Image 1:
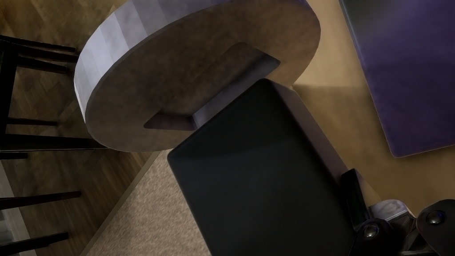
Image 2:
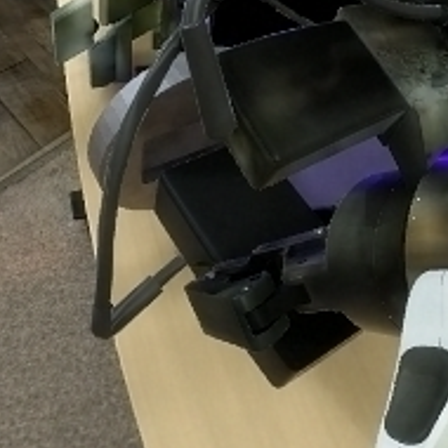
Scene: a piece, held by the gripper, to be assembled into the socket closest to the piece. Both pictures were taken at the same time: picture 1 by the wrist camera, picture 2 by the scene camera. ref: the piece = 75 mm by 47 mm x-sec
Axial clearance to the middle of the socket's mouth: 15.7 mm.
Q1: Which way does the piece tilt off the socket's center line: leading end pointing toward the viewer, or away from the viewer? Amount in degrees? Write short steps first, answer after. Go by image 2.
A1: If it were straight, the piece would be seen about 62° from end-on
It's seen about 64° from end-on
Its tail end leans 64 - 62 = 2° away from the viewer, so its leading end points toward the viewer
Answer: 2° toward

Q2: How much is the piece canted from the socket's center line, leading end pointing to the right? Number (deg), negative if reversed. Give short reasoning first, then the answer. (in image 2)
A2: Leading end at (201,170)
50 mm back along its center line: (243,229)
If it were straight, that would be at (240,229)
The difference has a component of 1.7 px to the right
At about 1.58 px/mm, that's 1.7 / 1.58 = 1.1 mm
Its tail end leans asin(1.1 / 50) = 1° that way, so its leading end points to the left
Answer: -1

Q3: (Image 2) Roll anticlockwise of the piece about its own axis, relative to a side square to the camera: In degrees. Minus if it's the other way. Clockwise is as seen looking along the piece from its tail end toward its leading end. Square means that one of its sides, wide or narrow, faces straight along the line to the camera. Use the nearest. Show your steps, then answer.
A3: Across its leading end, its midline runs from (154,189) to (245,153)
Square to the camera, that would run from (157,201) to (246,140)
So it's rolled about 27° clockwise
Answer: -27

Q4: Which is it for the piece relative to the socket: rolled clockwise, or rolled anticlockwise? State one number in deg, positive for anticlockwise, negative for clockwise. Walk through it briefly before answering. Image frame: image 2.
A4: Across its leading end, its midline runs from (154,189) to (245,153)
Matched to the socket, that would run from (154,191) to (246,151)
So it's rolled about 3° clockwise
Answer: -3

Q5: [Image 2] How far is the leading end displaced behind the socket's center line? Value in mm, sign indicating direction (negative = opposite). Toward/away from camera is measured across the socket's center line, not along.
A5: 6.5

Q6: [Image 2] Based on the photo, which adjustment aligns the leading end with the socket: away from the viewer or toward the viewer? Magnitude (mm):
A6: 6.5 mm toward
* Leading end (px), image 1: (229,120)
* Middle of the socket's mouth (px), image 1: (212,94)
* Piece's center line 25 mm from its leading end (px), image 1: (250,157)
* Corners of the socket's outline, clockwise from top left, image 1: (139,128), (239,39), (283,62), (195,131)
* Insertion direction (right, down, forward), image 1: [-0.41, -0.85, 0.33]
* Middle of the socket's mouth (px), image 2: (193,145)
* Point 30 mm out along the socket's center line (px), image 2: (216,179)
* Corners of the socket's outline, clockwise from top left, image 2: (142,141), (247,104), (236,149), (141,186)
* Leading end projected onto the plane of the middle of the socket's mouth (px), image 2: (190,153)
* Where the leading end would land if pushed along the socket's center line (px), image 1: (218,98)

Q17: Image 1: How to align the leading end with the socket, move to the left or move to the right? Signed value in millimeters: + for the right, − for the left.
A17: -2.3
